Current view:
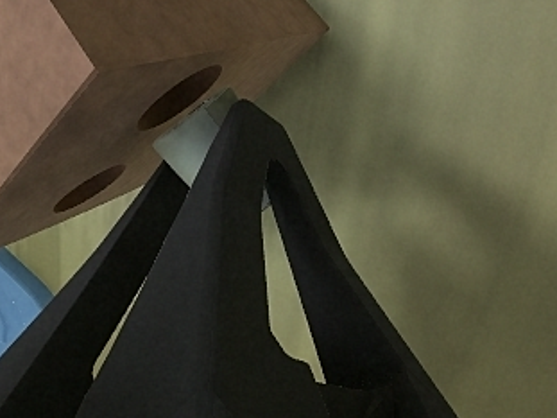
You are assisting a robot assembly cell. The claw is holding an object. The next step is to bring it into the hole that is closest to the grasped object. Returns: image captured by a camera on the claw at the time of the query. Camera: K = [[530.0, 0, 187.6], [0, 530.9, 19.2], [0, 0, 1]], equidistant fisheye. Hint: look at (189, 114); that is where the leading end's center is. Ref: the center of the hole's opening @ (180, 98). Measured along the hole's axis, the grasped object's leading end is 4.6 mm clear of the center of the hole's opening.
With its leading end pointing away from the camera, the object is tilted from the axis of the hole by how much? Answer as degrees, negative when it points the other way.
-14
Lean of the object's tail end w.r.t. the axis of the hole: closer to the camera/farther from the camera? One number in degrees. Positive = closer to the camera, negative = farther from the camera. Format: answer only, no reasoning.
-14
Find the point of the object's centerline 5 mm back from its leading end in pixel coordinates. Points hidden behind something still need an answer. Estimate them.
(203, 131)
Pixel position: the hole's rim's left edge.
(138, 129)
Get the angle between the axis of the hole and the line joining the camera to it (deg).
76
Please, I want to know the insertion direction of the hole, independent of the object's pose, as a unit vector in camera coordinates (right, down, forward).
[-0.59, -0.73, 0.34]
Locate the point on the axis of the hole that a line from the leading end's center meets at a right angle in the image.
(192, 114)
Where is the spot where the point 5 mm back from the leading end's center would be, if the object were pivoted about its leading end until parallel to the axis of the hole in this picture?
(203, 131)
